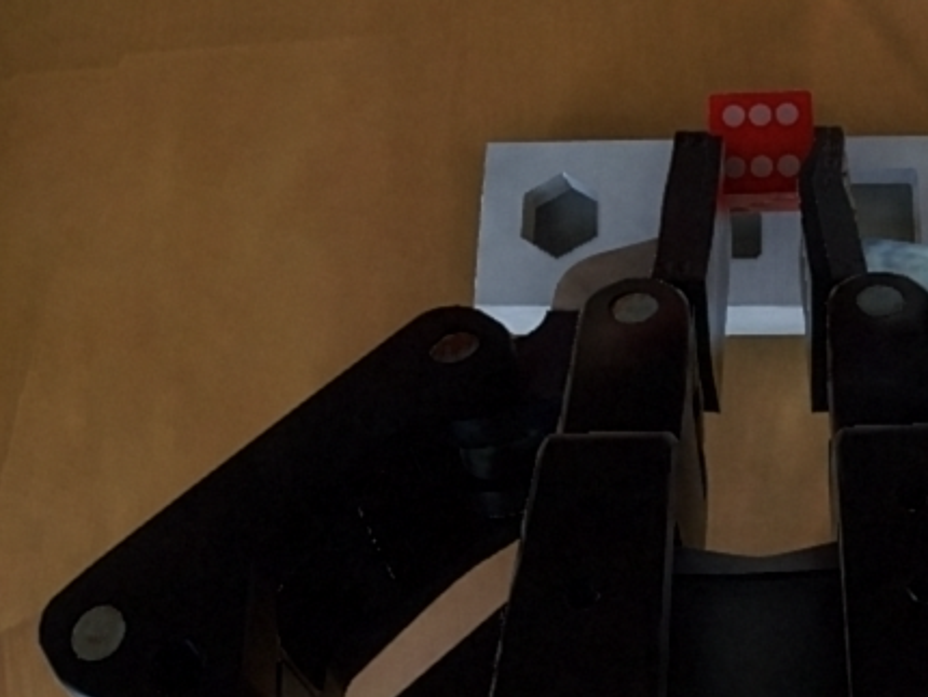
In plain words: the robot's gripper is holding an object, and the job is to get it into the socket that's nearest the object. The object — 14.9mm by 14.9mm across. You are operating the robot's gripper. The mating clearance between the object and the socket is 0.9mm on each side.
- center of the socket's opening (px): (714, 213)
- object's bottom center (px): (764, 166)
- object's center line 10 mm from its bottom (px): (762, 149)
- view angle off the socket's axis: 17°
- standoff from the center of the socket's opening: 27.2 mm
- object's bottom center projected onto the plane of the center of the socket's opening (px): (769, 216)
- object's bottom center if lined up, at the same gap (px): (701, 163)
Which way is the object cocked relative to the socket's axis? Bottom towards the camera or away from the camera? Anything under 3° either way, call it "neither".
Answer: away
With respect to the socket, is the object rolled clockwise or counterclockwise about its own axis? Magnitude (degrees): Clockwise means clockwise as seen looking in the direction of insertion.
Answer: 1° counterclockwise
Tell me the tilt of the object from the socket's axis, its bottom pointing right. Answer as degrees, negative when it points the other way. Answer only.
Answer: 1
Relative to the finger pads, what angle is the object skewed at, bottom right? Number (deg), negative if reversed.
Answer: 0
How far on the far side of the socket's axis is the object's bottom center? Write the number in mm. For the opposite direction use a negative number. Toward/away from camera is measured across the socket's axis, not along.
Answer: -2.4
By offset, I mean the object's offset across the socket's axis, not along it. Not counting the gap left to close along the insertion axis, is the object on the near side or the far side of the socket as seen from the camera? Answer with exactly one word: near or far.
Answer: near
